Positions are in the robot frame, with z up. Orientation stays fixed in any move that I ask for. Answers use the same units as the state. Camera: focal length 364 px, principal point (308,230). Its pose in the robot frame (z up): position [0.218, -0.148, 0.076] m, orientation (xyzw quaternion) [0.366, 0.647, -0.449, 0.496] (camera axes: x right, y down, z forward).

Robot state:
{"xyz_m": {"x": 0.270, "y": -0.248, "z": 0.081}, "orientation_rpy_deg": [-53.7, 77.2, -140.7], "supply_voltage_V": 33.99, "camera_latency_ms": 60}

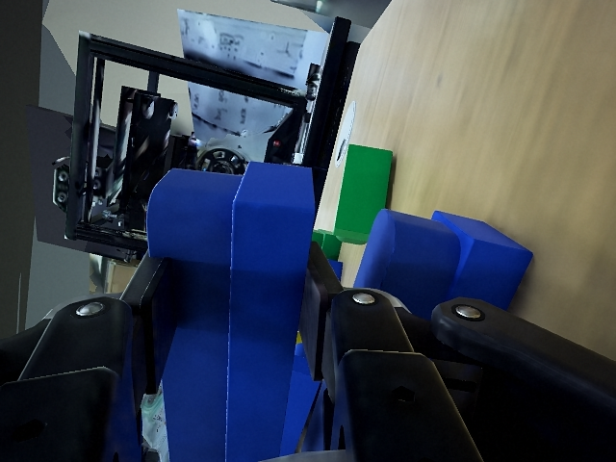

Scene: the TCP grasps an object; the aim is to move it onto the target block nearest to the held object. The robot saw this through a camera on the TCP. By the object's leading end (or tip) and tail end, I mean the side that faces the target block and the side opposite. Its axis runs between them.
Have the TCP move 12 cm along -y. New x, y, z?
{"x": 0.270, "y": -0.368, "z": 0.081}
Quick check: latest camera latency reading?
60 ms
